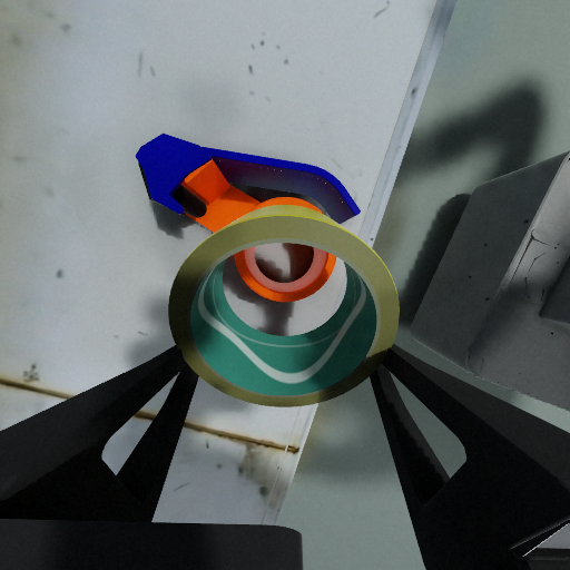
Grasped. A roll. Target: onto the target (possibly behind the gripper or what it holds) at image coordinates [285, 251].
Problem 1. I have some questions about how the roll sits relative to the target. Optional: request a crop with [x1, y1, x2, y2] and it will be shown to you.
[170, 150, 420, 400]
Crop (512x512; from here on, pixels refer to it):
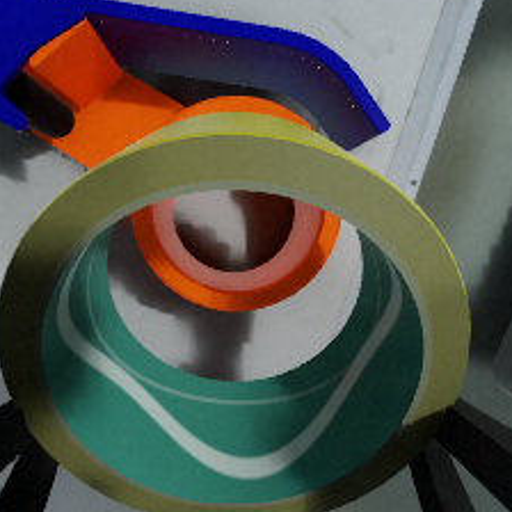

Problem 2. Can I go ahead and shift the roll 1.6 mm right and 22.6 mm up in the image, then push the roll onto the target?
Not yet. Tilt the roll's back end 18 degrees up in the image, pivoting on its lower end. Then make that move, and push it straight on.
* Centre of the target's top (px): (237, 206)
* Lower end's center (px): (234, 280)
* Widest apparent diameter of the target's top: 216 px
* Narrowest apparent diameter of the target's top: 210 px
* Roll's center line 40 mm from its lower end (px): (232, 360)
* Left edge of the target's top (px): (129, 206)
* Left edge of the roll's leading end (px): (77, 278)
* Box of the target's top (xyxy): [130, 96, 342, 310]
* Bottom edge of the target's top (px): (237, 311)
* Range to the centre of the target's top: 14.8 cm
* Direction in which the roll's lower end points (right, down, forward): [0.01, -0.42, 0.91]

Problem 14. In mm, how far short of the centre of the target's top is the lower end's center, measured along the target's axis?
Hard to tell from nearly end-on: roughly 16 to 32 mm. A side view would settle it.
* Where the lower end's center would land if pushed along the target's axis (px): (232, 271)
